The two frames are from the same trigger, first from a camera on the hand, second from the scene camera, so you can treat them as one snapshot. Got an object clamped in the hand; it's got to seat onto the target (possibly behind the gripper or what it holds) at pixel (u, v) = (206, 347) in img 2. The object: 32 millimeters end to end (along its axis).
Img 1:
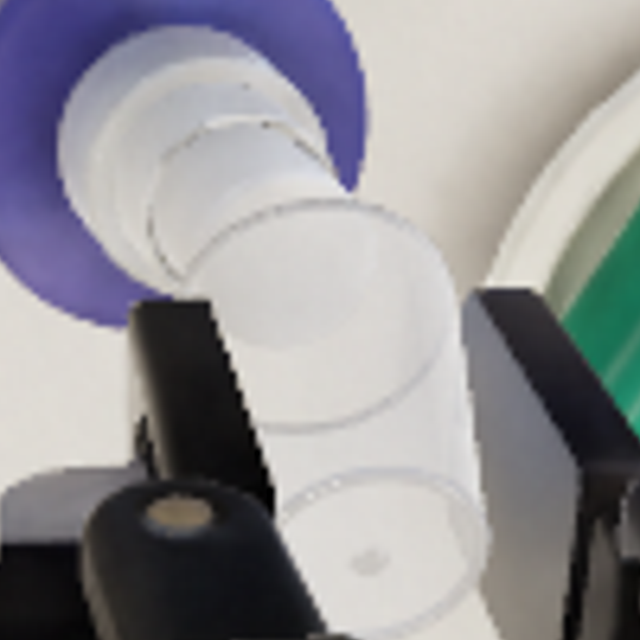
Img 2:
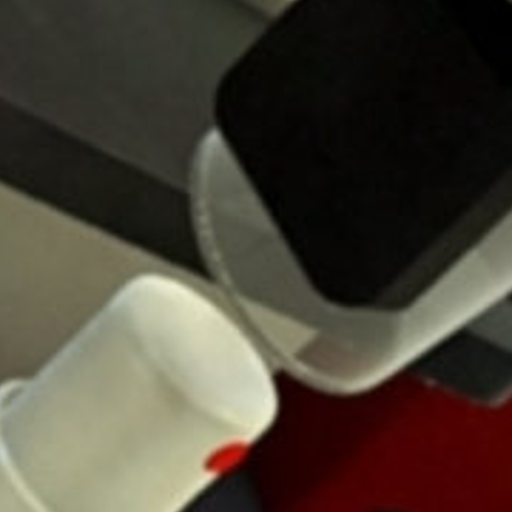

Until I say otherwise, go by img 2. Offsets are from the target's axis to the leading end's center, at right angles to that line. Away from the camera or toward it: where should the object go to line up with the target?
Away from it
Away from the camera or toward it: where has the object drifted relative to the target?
Toward it
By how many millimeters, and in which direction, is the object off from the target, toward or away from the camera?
1.8 mm toward the camera
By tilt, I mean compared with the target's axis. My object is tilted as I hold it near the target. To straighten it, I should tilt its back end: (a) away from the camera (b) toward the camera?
a
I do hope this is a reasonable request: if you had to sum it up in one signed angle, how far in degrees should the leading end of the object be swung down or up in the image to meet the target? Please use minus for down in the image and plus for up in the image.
-12.3°
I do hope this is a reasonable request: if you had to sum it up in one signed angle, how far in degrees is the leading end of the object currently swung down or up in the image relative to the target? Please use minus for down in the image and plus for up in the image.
+12.3°
